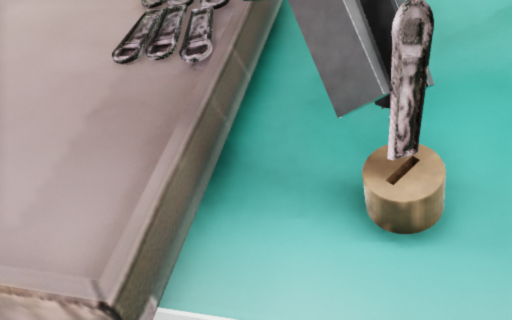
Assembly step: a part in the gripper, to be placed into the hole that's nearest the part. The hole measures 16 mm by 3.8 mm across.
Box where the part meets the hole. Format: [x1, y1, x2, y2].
[292, 10, 512, 230]
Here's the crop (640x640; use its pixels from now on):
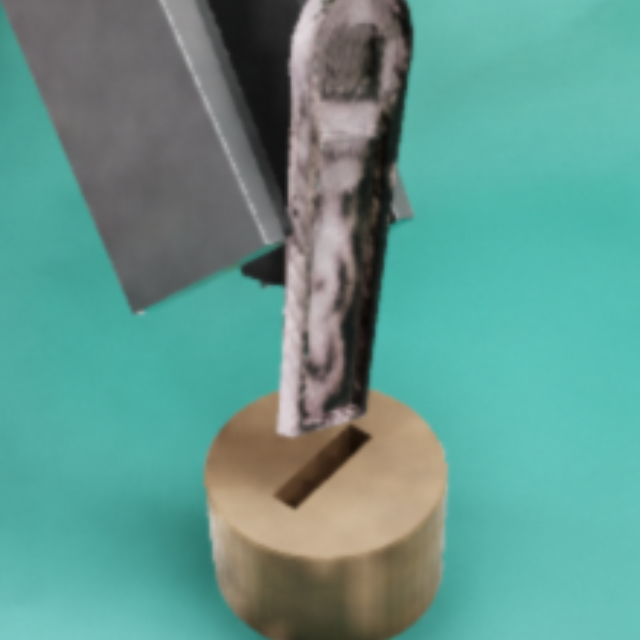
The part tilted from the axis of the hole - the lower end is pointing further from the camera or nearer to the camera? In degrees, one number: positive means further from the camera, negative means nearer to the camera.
-30.6
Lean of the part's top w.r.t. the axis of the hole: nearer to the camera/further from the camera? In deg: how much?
30.6 deg further
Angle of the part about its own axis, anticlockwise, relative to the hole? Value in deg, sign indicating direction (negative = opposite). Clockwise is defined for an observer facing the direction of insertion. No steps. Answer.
-0.6
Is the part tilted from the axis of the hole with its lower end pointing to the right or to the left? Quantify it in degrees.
6.3 deg left
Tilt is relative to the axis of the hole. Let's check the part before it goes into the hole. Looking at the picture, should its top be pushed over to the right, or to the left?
Left
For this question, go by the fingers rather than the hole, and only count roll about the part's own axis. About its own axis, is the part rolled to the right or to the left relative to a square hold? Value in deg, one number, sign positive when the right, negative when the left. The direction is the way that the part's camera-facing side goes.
-1.2
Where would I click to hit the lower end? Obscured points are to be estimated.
(322, 424)
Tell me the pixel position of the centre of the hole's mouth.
(322, 466)
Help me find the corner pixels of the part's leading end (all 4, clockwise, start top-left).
(275, 432), (348, 411), (367, 416), (295, 438)
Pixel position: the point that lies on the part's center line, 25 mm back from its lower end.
(338, 230)
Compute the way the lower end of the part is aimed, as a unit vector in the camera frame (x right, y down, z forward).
[0.01, 0.95, 0.31]
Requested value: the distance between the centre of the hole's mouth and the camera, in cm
20.6 cm
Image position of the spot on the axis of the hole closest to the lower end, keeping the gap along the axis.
(321, 427)
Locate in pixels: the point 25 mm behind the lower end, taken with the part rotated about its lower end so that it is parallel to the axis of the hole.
(317, 280)
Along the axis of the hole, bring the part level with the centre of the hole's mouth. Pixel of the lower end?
(323, 463)
